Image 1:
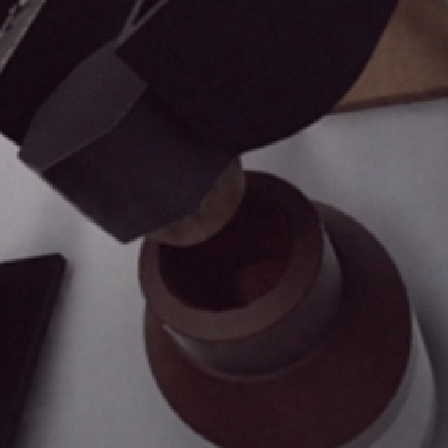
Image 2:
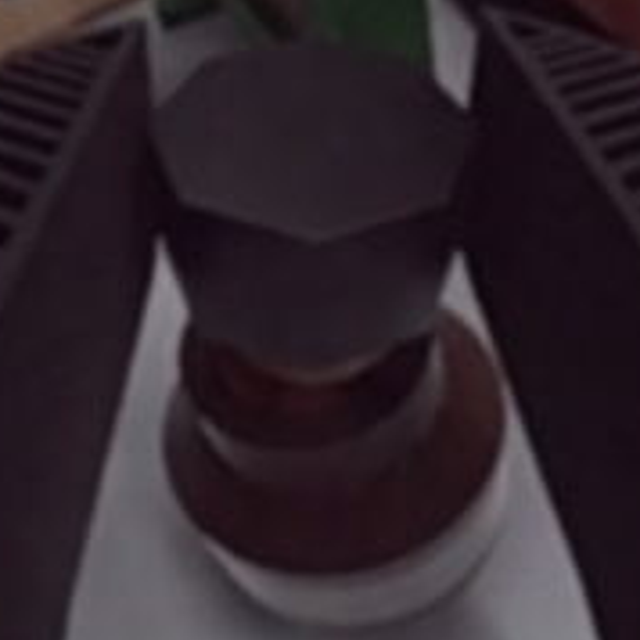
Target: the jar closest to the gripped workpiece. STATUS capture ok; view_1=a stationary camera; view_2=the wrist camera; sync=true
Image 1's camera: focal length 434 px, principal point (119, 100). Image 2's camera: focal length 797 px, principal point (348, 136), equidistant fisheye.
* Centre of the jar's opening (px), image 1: (221, 242)
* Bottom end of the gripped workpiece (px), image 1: (197, 199)
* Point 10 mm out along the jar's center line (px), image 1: (199, 208)
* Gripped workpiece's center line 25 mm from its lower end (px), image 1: (108, 105)
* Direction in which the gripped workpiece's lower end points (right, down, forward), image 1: [0.63, 0.68, 0.38]
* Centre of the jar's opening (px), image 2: (302, 334)
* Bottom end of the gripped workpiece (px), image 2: (311, 319)
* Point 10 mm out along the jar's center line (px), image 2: (286, 285)
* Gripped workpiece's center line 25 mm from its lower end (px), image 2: (311, 153)
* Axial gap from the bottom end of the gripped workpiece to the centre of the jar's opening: 0.75 cm
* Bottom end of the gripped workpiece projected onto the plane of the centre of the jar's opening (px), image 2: (322, 355)
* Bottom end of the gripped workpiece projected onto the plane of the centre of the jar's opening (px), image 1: (213, 223)
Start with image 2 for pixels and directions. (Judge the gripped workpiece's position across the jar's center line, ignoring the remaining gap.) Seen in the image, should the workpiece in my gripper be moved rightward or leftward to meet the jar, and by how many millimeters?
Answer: Leftward, 1.7 mm
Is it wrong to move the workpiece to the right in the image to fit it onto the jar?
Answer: Yes
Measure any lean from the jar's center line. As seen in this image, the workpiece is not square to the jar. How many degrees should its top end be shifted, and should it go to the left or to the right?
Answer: 11 degrees, to the left
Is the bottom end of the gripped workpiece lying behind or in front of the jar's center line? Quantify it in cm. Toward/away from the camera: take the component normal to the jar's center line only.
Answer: In front, 0.42 cm
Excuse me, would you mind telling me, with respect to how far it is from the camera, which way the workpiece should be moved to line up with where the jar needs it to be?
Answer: Farther from the camera
